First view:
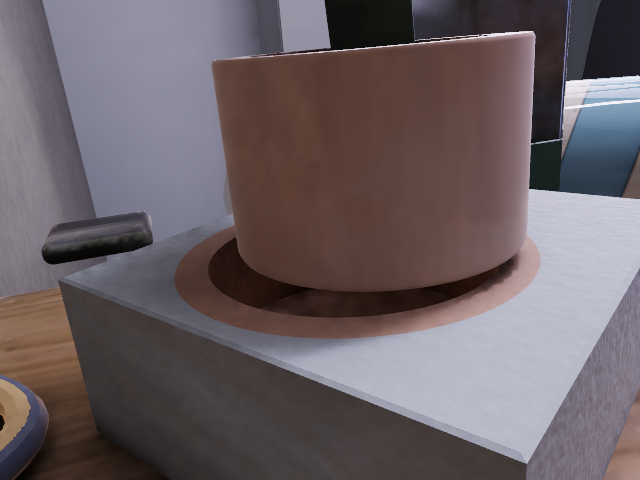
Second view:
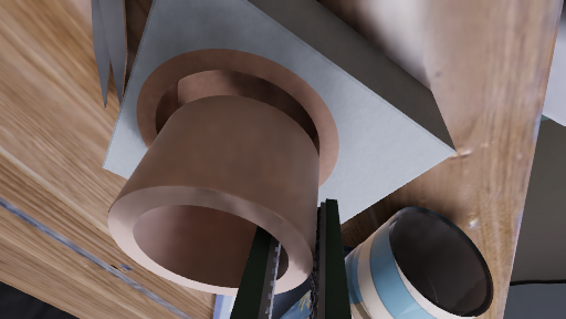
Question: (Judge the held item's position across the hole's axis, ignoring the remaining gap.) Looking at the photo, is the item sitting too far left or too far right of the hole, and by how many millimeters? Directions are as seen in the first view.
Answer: Too far right, 7 mm
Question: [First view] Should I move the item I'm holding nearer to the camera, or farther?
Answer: I should move it nearer.
